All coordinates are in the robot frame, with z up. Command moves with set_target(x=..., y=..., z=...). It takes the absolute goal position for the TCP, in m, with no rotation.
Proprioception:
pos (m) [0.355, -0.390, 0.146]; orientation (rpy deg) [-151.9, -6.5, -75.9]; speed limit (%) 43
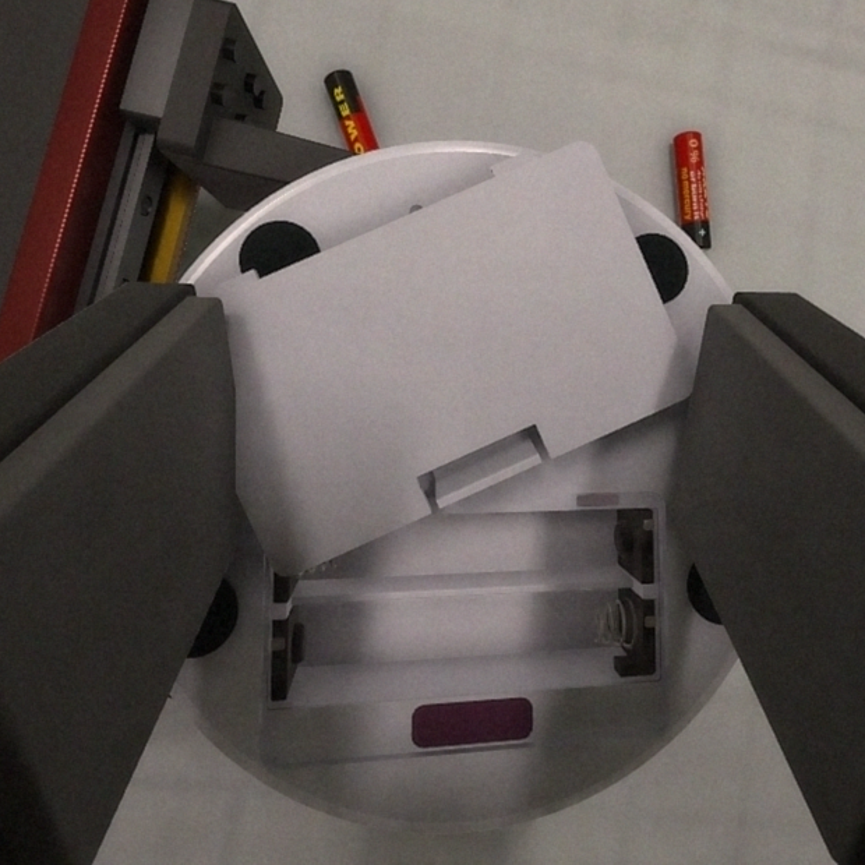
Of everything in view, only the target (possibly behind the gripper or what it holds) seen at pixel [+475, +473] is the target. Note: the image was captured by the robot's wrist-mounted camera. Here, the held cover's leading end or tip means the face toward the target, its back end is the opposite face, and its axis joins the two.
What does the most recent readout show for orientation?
[-151.9, -6.5, -75.9]
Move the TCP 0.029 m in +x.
set_target(x=0.384, y=-0.390, z=0.146)
